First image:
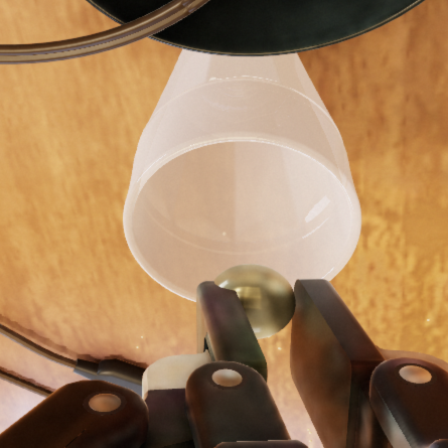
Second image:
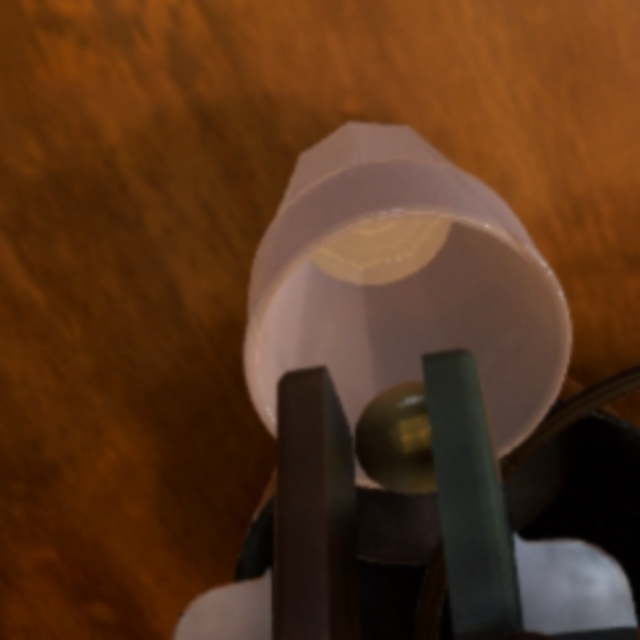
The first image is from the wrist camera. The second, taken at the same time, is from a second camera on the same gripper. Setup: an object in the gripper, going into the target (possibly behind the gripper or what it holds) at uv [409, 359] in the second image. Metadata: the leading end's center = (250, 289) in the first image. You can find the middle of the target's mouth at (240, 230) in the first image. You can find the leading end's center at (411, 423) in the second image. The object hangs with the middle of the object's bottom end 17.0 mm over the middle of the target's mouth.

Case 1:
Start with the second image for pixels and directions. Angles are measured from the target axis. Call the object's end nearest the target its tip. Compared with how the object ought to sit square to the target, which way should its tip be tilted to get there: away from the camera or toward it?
Away from the camera
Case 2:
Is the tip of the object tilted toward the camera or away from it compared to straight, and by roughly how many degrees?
Toward the camera, 2.9°
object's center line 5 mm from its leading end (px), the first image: (250, 307)
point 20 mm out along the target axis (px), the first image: (241, 298)
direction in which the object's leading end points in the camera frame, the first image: [0.13, -0.57, 0.81]
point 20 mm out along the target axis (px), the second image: (429, 434)
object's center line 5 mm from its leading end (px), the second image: (417, 445)
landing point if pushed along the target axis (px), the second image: (396, 360)
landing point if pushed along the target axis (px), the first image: (249, 231)
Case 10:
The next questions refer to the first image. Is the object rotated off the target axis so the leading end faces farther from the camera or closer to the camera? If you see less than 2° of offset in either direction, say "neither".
farther
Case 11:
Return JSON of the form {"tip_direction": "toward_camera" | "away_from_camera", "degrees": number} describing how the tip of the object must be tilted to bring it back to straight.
{"tip_direction": "toward_camera", "degrees": 3.0}
